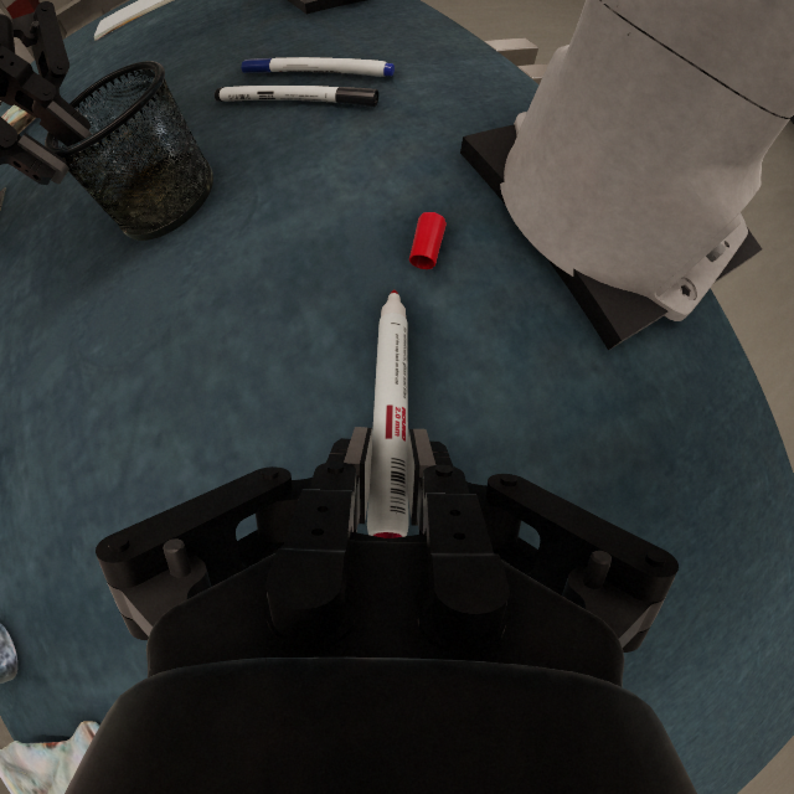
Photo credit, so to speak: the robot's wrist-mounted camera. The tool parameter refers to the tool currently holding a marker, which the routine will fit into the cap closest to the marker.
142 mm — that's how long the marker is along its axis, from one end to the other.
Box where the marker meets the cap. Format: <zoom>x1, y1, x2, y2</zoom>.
<zoom>340, 210, 470, 340</zoom>
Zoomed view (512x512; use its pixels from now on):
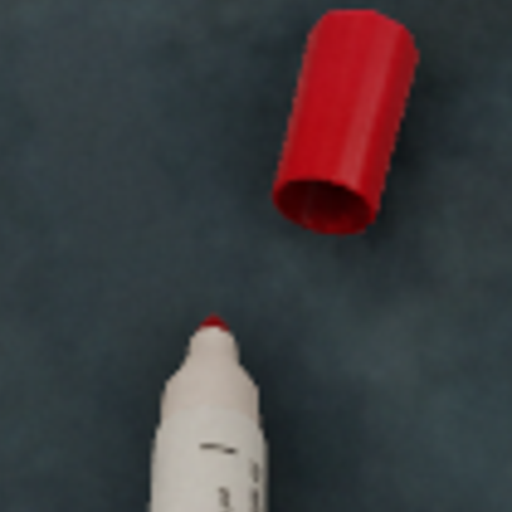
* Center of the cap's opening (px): (323,206)
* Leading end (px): (213,318)
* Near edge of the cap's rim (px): (330,182)
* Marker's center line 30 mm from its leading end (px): (209,465)
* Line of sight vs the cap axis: 57°
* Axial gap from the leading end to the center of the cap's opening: 19.0 mm
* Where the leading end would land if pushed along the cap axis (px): (243,210)
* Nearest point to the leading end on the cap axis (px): (295,317)
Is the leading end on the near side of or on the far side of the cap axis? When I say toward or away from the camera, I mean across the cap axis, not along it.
Far side
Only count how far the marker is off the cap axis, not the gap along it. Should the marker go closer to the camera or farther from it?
Closer
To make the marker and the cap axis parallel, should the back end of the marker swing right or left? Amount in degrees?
Left, 9°
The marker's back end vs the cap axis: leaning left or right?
Right
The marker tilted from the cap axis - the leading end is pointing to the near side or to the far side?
Far side
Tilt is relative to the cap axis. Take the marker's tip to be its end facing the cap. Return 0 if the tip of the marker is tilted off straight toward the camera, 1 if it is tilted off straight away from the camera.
1
